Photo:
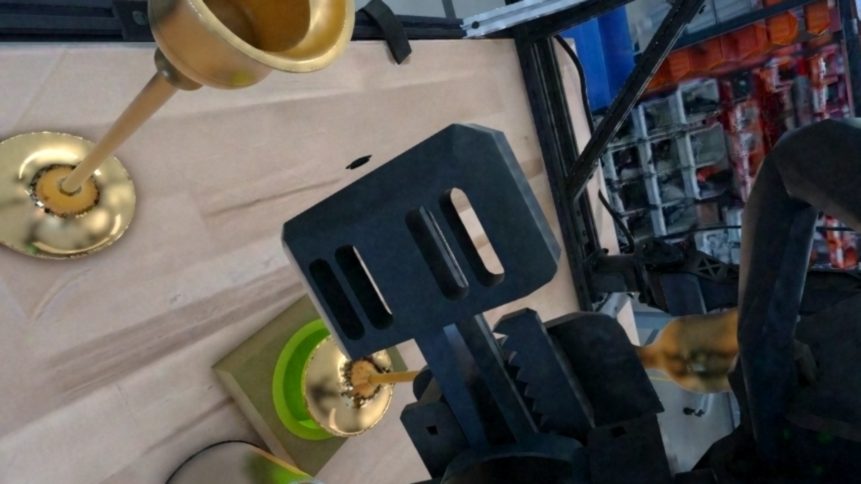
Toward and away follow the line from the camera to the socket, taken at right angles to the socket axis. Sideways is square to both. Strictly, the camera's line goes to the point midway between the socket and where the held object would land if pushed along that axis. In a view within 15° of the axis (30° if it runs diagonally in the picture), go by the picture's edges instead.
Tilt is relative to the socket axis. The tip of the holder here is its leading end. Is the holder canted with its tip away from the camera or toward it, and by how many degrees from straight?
Tip away from the camera, 9°
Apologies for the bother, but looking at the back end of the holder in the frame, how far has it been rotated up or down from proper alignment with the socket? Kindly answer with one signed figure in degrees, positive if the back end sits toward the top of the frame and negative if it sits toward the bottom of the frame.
+8°
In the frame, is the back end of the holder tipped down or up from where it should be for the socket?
up
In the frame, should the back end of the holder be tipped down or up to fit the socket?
down
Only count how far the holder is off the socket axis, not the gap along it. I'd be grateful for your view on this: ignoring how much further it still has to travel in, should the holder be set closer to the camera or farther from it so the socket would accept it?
closer
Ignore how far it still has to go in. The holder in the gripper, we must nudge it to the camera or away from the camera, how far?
To the camera, 1.5 mm.
